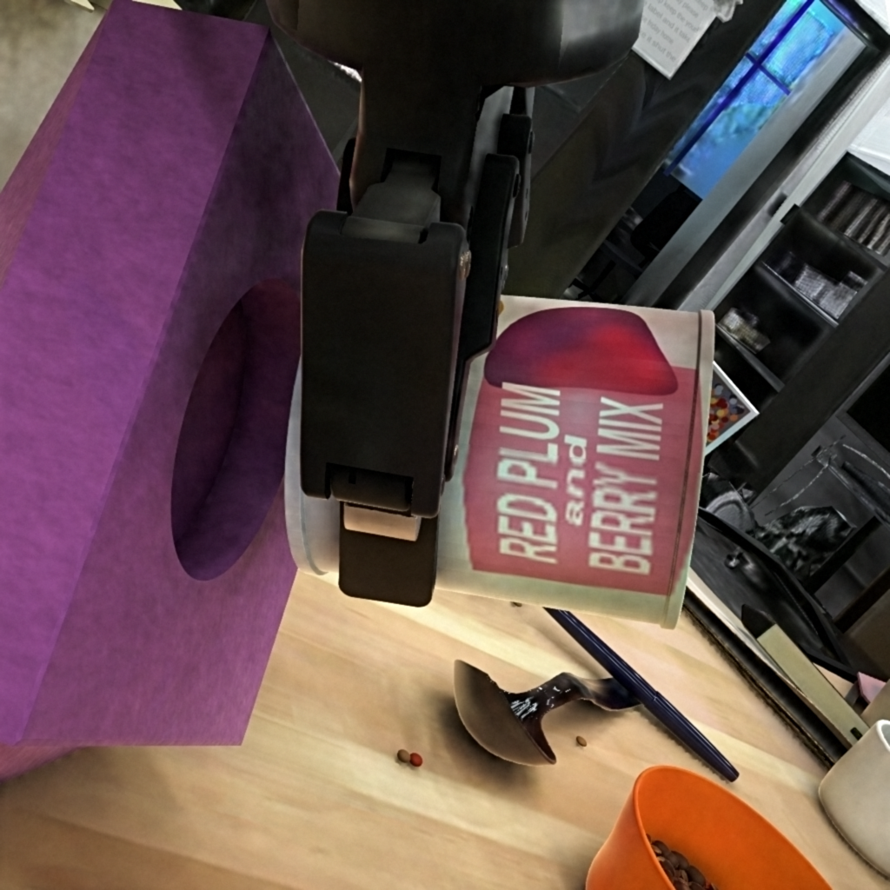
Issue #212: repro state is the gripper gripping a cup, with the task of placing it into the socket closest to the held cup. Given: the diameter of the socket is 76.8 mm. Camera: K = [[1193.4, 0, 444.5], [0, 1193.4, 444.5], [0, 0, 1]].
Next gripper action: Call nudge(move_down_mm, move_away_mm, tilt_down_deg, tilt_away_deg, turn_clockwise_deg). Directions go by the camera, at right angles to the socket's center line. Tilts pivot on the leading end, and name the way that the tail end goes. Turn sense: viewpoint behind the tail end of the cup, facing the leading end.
nudge(6.6, -10.2, 8, -3, 0)
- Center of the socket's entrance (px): [245, 430]
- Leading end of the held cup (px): [327, 424]
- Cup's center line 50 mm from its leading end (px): [522, 448]
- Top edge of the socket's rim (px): [285, 281]
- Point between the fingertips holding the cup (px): [416, 519]
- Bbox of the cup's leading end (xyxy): [281, 274, 364, 573]
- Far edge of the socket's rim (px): [293, 441]
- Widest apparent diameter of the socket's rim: 312 px
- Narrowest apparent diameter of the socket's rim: 112 px
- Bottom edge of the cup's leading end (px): [308, 573]
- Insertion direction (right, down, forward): [-0.95, -0.24, 0.20]
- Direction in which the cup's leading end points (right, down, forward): [-0.98, -0.12, 0.15]
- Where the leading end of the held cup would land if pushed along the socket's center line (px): [266, 408]
